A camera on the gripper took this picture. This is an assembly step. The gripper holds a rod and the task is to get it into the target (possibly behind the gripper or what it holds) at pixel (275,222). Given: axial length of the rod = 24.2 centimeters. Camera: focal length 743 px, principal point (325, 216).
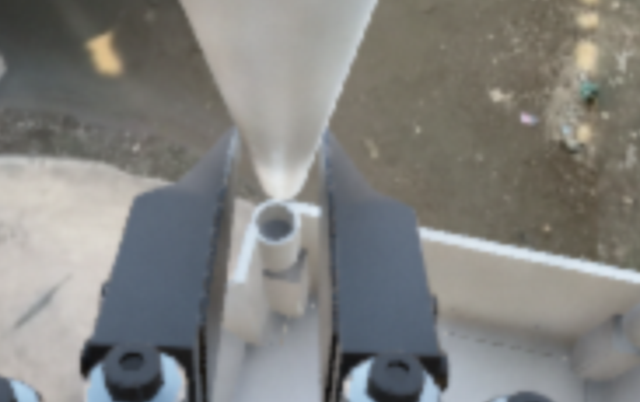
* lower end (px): (281, 178)
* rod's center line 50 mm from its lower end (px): (281, 164)
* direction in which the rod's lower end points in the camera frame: [-0.06, 0.02, 1.00]
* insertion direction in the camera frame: [-0.05, 0.40, 0.92]
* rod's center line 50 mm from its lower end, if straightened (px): (281, 96)
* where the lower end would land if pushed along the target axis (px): (282, 221)
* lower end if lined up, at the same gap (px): (274, 178)
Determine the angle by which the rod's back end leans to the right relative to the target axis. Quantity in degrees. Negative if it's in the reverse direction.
0
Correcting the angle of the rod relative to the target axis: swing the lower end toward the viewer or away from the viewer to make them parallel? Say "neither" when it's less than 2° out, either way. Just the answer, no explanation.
toward
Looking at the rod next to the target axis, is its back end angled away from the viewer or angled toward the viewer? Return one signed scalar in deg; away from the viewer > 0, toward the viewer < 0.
-22
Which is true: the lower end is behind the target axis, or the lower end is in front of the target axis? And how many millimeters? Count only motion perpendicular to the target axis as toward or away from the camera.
0 mm
